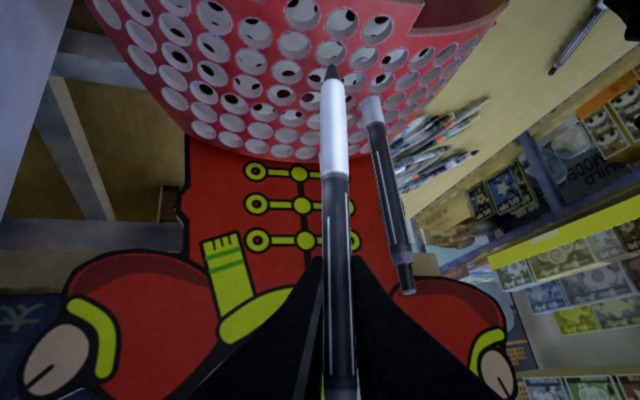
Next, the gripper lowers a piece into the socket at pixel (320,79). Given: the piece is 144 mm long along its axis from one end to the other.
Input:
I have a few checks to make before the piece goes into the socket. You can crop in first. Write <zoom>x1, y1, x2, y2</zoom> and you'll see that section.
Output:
<zoom>270, 0, 400, 130</zoom>
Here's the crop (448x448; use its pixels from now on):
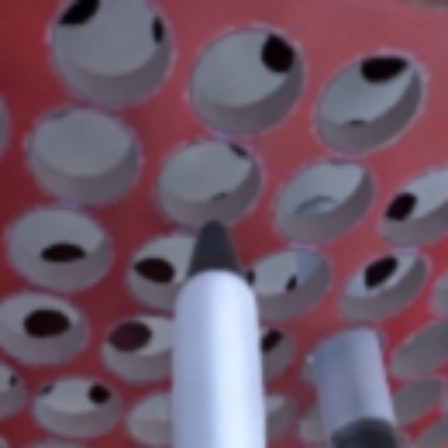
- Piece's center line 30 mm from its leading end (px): [218, 413]
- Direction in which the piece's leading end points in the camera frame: [0.00, -0.90, 0.43]
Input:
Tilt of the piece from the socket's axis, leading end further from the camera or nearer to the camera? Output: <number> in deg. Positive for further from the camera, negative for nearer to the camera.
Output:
-1
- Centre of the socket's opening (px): [175, 273]
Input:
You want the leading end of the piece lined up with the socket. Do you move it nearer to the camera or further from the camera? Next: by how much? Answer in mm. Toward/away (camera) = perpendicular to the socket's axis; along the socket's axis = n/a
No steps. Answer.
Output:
Further, 9.2 mm
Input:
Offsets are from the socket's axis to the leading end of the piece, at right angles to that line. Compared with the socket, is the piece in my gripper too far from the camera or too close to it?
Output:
It's too close to the camera.
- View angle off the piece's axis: 43°
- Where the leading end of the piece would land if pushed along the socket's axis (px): [210, 211]
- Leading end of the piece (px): [213, 227]
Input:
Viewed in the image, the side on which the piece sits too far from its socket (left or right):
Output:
Right
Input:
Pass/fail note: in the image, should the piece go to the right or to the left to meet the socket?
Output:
To the left
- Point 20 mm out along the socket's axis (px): [192, 384]
